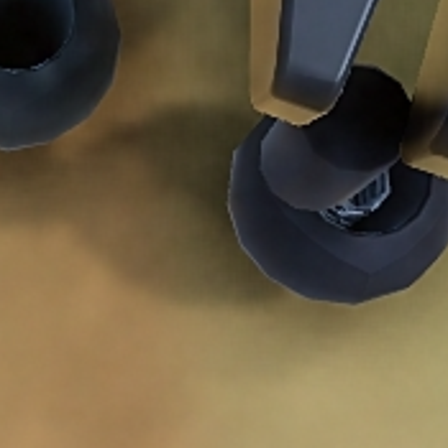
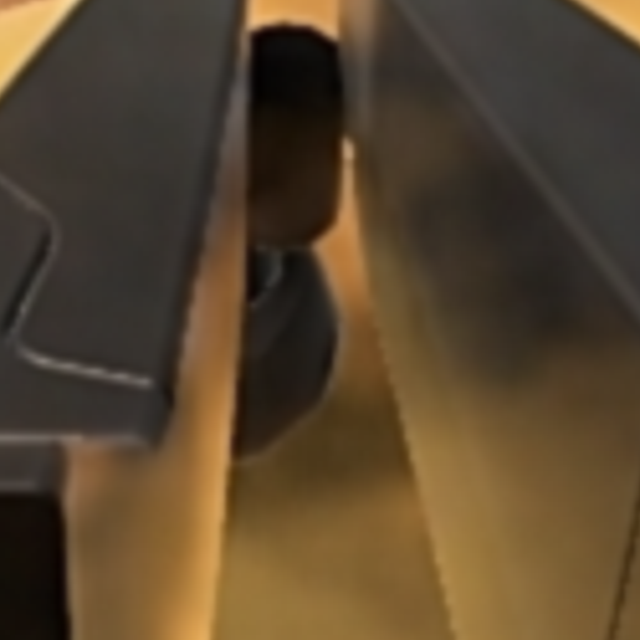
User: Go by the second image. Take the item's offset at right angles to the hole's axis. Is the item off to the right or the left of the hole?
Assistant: It's off to the right.
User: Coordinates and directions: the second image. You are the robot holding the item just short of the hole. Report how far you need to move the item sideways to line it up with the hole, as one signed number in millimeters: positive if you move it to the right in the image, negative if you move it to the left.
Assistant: -4.5 mm
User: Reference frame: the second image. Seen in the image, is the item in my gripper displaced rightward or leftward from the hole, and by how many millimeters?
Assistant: Rightward, 4.5 mm
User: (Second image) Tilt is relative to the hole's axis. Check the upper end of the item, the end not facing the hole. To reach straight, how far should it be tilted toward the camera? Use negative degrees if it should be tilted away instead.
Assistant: -2.0°
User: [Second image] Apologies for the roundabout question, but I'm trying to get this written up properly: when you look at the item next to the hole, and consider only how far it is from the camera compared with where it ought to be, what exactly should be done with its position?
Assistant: Move it closer to the camera
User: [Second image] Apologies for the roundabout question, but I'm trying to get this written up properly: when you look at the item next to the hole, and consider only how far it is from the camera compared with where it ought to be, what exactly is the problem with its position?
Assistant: It's too far from the camera
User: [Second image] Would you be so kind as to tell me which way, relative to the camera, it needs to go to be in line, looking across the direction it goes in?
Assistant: Toward the camera
